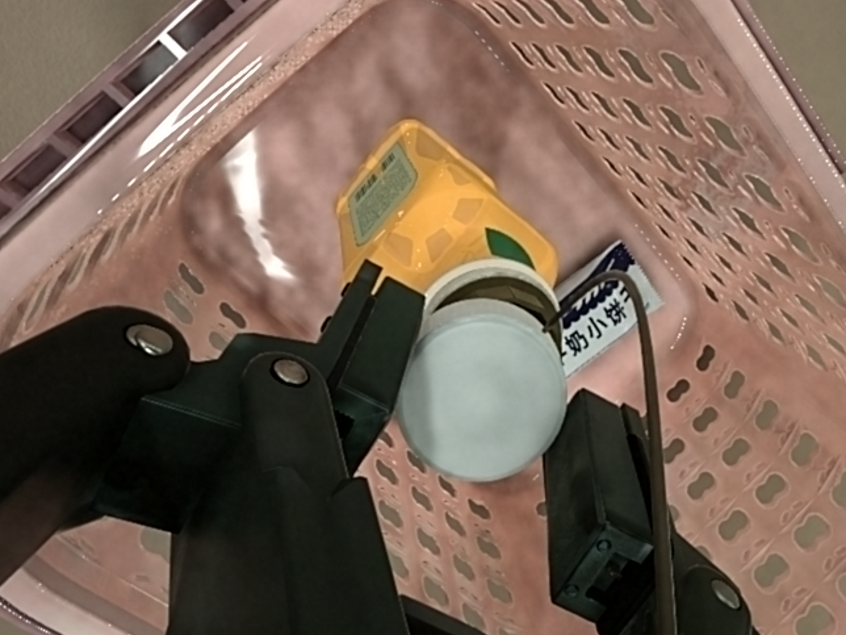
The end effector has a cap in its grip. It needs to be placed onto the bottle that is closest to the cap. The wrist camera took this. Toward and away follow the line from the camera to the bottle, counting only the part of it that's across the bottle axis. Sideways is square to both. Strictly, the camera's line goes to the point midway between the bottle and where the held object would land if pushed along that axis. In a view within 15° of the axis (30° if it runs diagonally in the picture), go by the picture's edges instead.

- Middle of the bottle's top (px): (501, 359)
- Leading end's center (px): (479, 380)
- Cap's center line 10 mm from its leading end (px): (481, 395)
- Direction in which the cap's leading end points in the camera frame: [-0.13, -0.09, 0.99]
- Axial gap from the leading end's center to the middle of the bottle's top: 0.0097 m
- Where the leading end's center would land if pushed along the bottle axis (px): (470, 360)
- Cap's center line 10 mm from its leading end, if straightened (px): (490, 402)

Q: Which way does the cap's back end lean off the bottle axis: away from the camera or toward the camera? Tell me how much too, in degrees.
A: Toward, 14°

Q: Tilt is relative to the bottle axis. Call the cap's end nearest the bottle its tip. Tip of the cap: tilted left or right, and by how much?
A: Right by 5°

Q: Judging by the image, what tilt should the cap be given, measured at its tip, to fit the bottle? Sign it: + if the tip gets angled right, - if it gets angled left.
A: -5°

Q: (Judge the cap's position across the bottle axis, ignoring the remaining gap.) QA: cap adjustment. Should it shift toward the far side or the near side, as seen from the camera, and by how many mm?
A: Far side, 3.9 mm

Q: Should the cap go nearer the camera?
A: No
